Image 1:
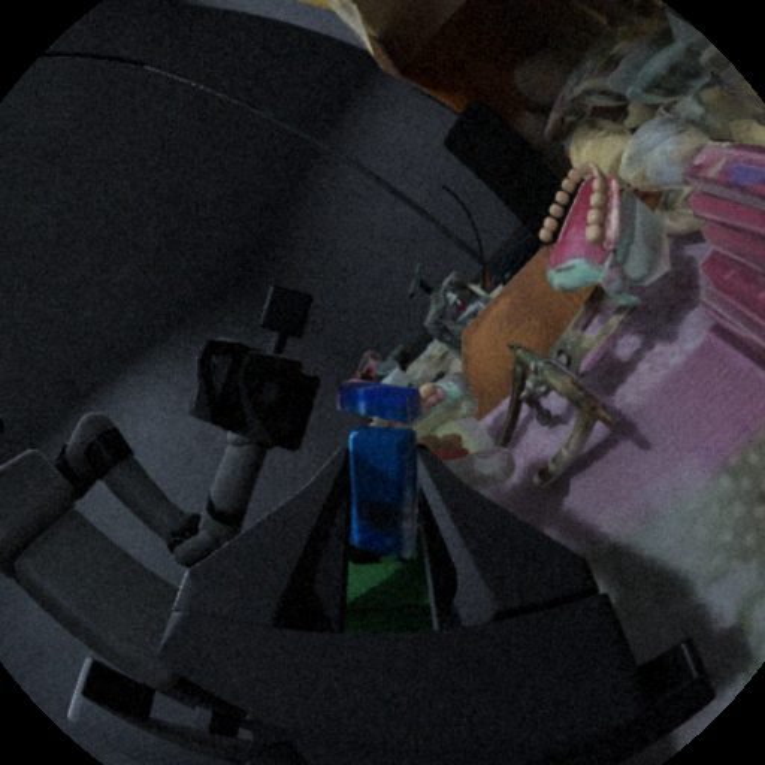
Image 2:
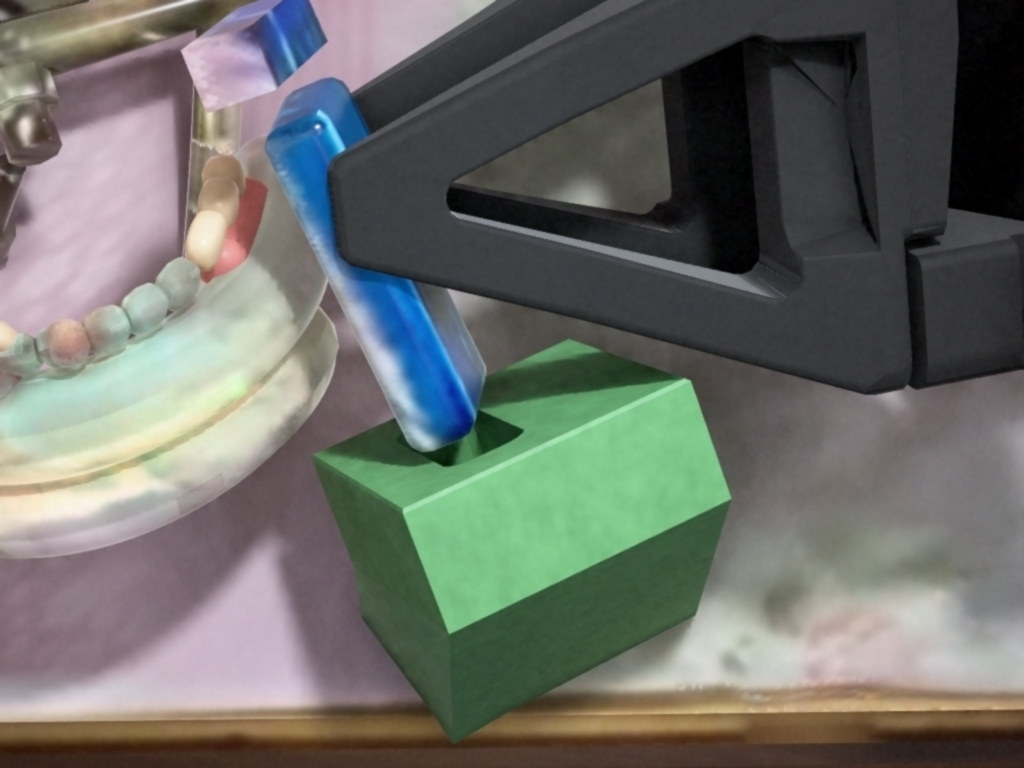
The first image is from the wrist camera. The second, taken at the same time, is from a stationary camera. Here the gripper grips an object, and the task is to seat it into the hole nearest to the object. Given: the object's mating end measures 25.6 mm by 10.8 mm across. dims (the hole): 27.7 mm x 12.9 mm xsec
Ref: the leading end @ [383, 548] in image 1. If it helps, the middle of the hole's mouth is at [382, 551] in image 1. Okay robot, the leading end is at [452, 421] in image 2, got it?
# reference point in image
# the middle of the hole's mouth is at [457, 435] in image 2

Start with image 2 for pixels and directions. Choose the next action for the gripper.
Twist the object 27 degrees anticlockwise, as seen from its back end. Then push it straight in.
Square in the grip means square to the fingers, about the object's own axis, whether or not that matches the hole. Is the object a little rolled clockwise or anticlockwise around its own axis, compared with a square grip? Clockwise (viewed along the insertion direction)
clockwise
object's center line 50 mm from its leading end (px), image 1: [387, 437]
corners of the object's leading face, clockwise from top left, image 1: [358, 534], [415, 547], [409, 562], [350, 548]
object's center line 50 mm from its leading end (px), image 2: [323, 102]
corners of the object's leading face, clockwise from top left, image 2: [433, 403], [490, 383], [475, 440], [414, 460]
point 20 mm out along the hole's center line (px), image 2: [410, 309]
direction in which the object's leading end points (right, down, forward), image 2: [0.35, 0.89, 0.28]
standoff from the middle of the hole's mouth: 2 mm
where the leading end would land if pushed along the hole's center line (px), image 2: [457, 435]
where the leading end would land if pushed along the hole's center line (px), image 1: [383, 551]
